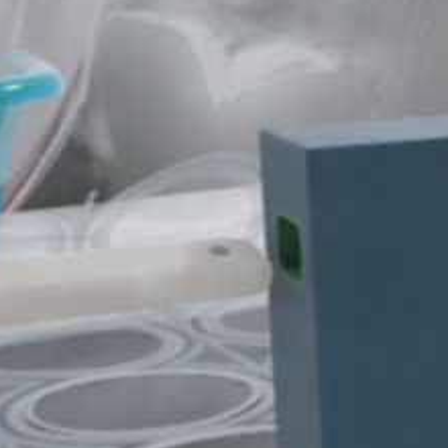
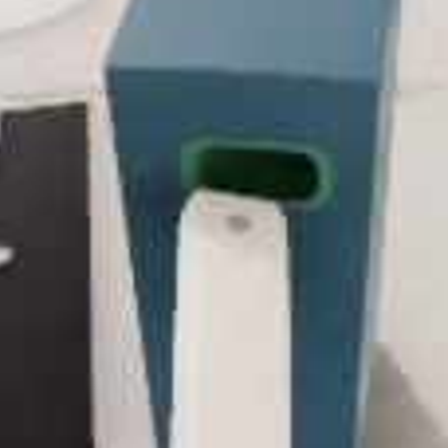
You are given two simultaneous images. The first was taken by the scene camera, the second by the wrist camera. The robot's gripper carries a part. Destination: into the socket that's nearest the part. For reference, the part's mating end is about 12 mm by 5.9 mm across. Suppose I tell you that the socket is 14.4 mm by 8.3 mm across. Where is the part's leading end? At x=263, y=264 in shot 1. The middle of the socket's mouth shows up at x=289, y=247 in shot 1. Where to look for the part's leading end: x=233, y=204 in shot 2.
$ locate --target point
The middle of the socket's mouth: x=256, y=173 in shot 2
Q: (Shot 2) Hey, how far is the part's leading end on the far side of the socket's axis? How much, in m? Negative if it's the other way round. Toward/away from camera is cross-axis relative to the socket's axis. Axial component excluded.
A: 0.0029
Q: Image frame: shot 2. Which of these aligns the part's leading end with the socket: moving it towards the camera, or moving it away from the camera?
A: towards
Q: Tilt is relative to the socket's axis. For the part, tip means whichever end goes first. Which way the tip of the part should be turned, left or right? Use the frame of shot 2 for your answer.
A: It should be turned to the right.
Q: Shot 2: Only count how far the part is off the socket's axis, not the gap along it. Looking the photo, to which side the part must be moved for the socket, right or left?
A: Right
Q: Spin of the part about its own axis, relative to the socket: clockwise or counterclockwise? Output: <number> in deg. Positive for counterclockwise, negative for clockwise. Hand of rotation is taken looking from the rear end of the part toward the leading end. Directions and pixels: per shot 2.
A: -15
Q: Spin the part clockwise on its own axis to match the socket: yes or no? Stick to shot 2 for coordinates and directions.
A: no
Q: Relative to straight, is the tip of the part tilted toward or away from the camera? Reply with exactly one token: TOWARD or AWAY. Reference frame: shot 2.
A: AWAY
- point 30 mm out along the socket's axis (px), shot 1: x=83, y=267
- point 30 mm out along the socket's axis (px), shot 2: x=215, y=341
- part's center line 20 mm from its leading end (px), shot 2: x=232, y=313
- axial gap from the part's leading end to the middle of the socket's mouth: 0.0035 m
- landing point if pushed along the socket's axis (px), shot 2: x=238, y=187
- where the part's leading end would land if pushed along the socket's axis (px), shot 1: x=286, y=262
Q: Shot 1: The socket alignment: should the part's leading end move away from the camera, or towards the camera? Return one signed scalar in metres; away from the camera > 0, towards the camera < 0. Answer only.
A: -0.0026
